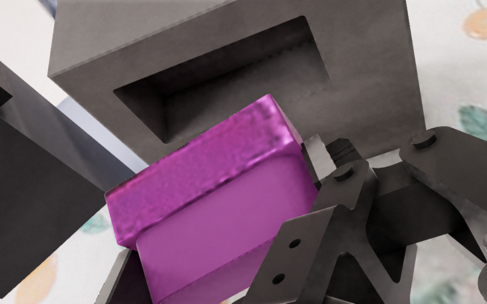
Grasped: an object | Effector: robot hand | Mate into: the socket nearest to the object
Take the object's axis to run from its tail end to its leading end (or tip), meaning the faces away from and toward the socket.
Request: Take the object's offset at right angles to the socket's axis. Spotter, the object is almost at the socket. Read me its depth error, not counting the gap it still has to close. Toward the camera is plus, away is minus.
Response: -14.9 mm

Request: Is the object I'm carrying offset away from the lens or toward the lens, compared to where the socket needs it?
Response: It's offset away from the lens.

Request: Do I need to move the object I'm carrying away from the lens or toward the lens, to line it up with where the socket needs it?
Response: I need to move it toward the lens.

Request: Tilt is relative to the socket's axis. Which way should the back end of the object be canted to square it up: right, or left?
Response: It should be canted left.

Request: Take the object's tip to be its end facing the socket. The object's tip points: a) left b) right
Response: a

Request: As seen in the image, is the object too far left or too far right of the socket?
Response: Too far left

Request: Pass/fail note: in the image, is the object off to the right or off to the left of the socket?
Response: Off to the left

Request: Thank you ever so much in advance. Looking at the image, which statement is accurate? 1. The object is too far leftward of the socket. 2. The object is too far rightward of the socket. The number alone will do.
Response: 1

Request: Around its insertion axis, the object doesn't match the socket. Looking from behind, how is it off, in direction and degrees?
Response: Counter-clockwise by 2.6°

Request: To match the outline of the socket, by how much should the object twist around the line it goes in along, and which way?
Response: Clockwise, 2.6°.

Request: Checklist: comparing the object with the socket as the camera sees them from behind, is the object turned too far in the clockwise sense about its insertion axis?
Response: No
